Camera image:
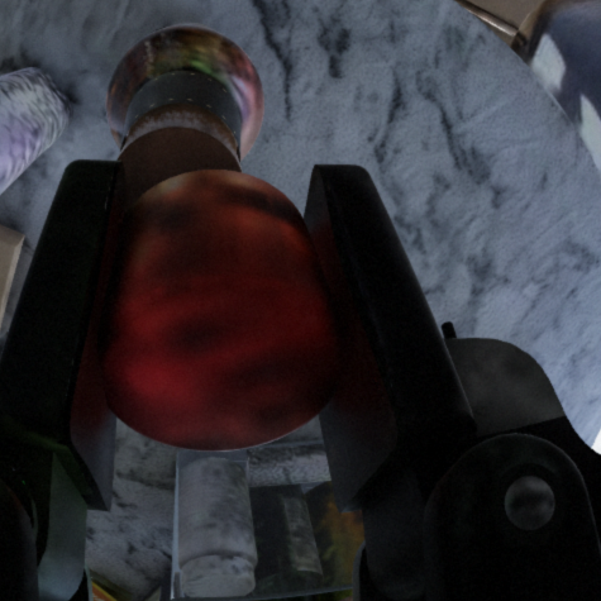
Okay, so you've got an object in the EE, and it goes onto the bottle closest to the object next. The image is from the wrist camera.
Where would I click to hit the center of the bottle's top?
(177, 194)
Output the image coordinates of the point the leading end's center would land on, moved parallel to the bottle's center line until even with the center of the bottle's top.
(208, 216)
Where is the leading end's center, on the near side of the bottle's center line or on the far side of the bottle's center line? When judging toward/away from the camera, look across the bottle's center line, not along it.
Far side
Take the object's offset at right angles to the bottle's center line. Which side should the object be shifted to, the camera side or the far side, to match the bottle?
The camera side, 3.7 mm.
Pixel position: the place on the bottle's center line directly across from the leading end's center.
(173, 235)
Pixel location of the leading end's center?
(212, 260)
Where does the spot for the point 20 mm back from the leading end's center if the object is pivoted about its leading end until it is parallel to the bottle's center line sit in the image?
(220, 358)
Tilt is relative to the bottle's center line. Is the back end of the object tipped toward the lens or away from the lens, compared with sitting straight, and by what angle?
Away from the lens, 6°
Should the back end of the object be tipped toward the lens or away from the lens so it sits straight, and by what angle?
Toward the lens, 6°
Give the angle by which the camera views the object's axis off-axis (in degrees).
34 deg
